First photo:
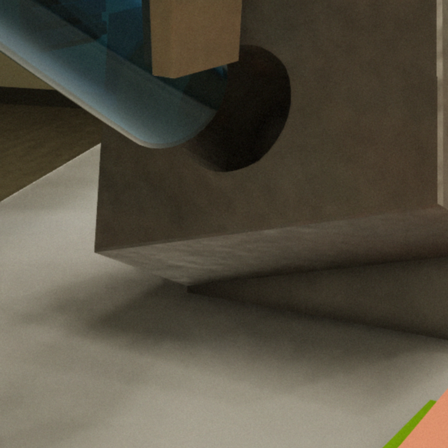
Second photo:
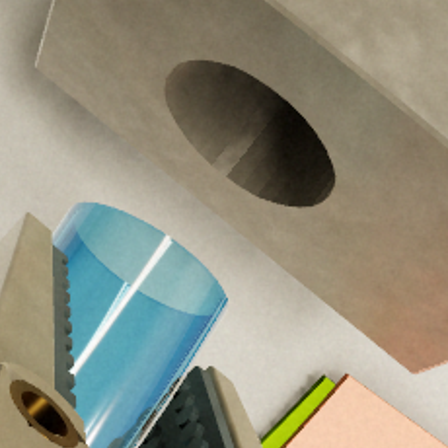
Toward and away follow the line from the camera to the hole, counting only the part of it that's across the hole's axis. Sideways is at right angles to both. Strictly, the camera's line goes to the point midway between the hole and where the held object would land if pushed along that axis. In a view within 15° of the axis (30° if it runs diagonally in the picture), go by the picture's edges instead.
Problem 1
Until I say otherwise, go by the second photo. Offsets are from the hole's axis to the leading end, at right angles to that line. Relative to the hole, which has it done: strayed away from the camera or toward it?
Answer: away
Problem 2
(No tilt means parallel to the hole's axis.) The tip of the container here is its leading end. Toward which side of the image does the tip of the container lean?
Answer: Left
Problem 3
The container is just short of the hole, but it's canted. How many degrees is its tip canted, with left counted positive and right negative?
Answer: +5°
